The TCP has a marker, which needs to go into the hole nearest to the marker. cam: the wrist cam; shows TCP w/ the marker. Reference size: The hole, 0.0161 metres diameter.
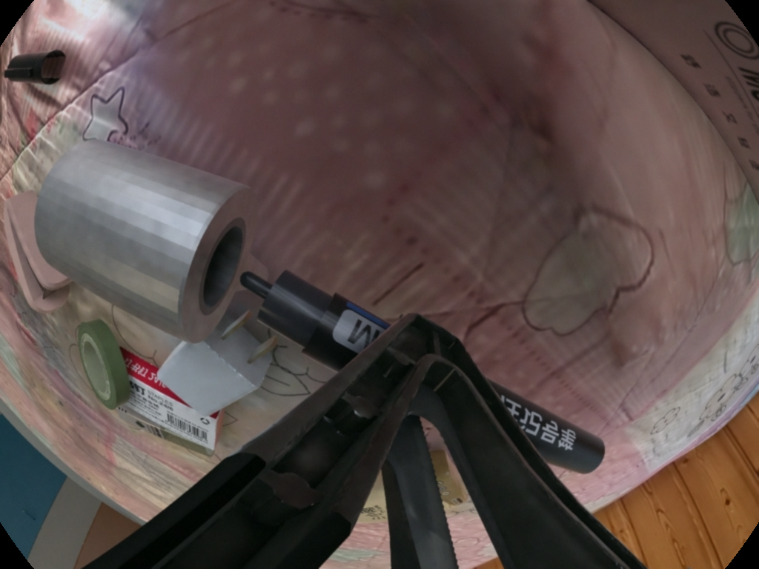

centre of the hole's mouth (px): [224, 266]
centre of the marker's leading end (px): [241, 275]
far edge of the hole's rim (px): [234, 271]
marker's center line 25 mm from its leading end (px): [348, 339]
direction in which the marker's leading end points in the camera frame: [-0.85, -0.51, -0.13]
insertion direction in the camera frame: [-0.92, -0.35, -0.17]
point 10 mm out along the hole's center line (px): [271, 285]
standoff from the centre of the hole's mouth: 2.6 mm
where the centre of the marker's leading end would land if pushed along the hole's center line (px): [229, 270]
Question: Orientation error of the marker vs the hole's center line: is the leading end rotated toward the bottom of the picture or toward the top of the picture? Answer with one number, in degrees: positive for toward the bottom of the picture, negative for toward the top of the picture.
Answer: -10.1
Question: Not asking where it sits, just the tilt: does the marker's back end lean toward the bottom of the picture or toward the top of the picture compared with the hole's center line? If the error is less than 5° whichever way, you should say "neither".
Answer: down
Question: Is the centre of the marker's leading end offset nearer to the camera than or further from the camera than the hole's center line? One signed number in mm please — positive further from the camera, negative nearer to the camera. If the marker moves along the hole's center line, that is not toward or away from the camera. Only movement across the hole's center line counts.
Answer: 4.4
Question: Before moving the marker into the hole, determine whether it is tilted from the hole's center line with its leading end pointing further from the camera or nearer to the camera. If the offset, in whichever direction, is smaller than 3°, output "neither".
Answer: neither
